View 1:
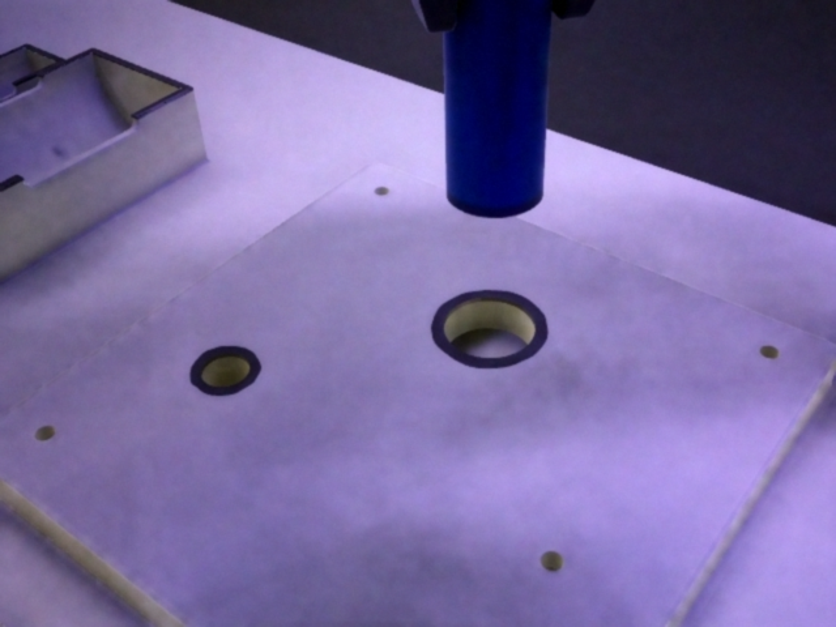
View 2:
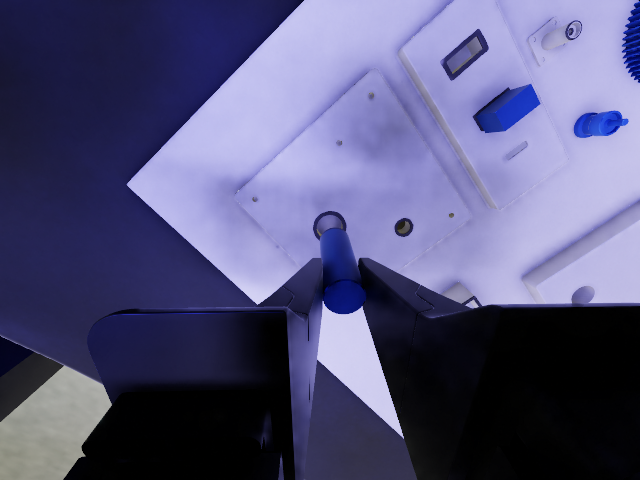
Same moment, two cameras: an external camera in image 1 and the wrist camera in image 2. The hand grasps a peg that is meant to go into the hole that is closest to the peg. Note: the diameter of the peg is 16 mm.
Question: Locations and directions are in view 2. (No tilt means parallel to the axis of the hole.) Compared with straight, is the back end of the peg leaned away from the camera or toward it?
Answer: Away from the camera

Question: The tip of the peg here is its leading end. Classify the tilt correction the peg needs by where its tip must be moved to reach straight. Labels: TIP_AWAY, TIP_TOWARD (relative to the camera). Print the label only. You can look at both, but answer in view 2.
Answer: TIP_AWAY

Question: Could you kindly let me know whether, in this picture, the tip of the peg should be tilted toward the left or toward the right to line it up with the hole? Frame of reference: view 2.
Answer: The tip should be tilted toward the left.

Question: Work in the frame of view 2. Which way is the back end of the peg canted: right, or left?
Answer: It's canted left.

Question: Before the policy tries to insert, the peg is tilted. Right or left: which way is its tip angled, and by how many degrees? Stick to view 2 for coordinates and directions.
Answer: Right, 3 degrees

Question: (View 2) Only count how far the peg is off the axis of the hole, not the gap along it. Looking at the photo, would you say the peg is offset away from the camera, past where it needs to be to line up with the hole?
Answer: No
